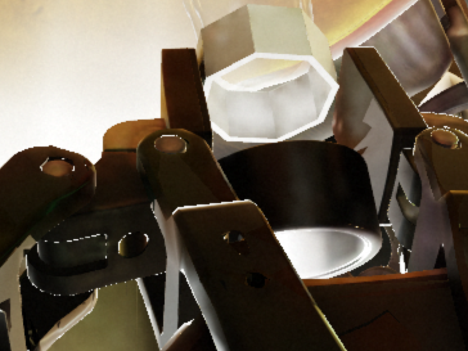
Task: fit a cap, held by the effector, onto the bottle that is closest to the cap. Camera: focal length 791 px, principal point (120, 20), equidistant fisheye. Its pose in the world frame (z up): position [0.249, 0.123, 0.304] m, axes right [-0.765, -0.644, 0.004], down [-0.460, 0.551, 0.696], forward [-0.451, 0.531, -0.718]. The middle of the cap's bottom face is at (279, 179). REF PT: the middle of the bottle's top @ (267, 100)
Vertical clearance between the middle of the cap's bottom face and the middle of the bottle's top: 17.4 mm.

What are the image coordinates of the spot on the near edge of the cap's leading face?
(272, 139)
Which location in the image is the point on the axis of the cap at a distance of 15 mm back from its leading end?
(288, 250)
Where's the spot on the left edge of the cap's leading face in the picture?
(190, 191)
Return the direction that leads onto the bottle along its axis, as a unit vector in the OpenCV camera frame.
[0.00, -0.70, 0.72]
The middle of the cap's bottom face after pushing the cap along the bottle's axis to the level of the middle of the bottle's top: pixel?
(268, 111)
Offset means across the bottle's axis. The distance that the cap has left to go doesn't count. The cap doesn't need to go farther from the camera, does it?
No, it doesn't.
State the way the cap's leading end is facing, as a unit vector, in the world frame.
[0.12, -0.11, -0.99]
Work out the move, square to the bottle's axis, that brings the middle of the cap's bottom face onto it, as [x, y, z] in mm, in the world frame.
[2.8, -2.2, 0.0]
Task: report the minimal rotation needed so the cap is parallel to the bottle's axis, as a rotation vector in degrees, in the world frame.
[7, 7, 0]
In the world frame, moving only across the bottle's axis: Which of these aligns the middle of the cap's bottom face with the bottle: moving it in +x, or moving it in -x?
+x
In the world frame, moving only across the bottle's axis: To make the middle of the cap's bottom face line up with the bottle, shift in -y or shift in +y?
-y
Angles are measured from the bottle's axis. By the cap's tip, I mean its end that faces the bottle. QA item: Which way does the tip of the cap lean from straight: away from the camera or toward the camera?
The tip leans 9° toward the camera.
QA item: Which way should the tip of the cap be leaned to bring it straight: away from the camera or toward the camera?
The tip should be leaned 9° away from the camera.
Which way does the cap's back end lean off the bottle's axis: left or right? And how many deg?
Left, 1°
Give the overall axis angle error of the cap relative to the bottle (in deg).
10°
